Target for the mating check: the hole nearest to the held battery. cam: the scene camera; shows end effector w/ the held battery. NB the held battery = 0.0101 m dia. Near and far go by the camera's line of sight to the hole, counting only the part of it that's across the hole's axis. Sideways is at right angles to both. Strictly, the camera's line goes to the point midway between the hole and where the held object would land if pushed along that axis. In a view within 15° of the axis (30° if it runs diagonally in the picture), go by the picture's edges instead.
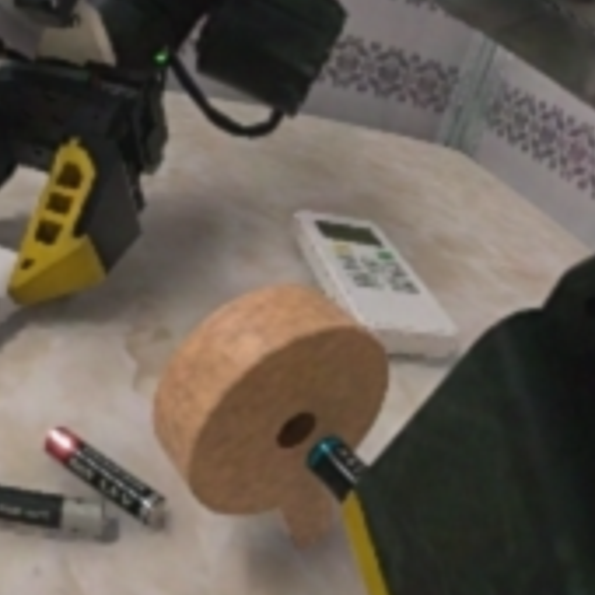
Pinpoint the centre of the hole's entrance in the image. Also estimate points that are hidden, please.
(296, 430)
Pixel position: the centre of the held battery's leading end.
(322, 450)
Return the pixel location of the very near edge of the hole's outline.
(287, 420)
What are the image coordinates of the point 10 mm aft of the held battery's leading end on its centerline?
(348, 480)
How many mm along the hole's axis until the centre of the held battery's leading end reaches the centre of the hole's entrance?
7 mm
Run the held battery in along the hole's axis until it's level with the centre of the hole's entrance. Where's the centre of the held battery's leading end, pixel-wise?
(304, 431)
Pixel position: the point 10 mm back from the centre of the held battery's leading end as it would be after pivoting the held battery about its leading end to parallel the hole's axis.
(348, 480)
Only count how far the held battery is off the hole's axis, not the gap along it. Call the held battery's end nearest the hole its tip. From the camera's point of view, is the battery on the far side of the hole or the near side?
The far side
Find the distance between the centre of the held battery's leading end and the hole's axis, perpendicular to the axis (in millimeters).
3
